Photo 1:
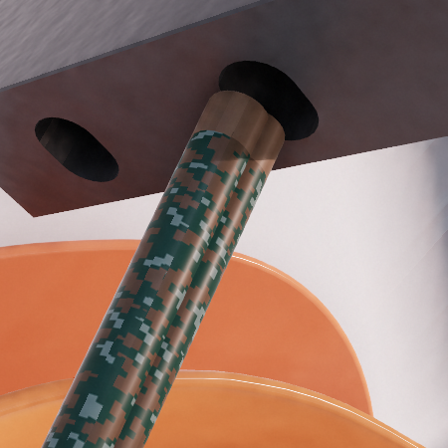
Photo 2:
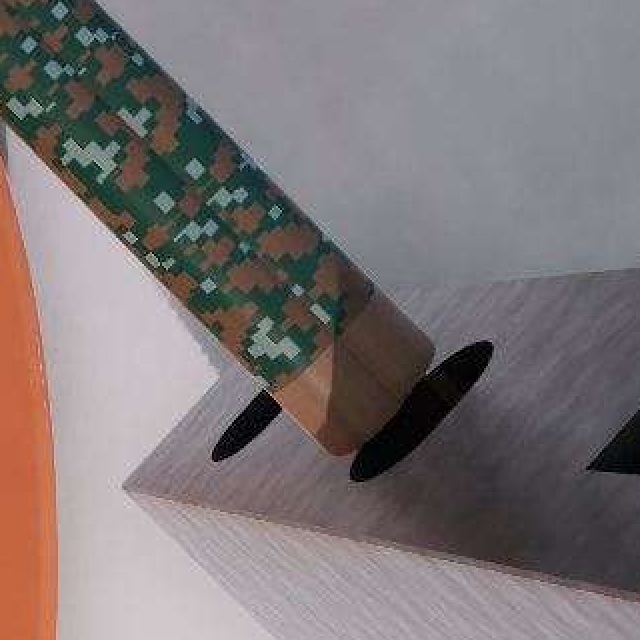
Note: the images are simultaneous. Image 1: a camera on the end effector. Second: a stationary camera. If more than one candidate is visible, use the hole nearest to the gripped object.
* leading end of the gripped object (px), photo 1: (248, 117)
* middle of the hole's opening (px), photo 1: (268, 102)
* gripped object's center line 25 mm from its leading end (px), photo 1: (185, 251)
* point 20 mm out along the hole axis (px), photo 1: (220, 207)
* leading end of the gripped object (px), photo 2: (386, 404)
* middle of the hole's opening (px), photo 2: (420, 411)
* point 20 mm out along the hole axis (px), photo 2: (263, 247)
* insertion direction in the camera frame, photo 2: [0.70, 0.66, 0.26]
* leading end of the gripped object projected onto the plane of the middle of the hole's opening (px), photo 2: (398, 416)
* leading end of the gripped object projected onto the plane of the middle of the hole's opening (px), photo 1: (251, 110)
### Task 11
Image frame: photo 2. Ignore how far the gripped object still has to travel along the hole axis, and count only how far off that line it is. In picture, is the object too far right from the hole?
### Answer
No
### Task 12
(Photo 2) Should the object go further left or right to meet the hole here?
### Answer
right
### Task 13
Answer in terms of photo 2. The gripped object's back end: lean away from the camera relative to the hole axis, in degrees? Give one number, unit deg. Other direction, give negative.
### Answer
1
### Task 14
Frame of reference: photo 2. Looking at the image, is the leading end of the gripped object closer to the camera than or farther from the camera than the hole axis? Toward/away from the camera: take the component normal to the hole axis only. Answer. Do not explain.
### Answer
farther
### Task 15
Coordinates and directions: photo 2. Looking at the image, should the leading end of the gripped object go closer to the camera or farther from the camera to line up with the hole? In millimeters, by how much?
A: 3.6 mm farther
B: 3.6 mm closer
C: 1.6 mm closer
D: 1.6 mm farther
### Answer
B
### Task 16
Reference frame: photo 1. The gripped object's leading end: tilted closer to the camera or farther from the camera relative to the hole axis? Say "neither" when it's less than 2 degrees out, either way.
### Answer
neither
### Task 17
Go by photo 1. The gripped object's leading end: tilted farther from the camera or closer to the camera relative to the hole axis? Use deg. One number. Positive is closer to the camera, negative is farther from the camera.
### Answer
1
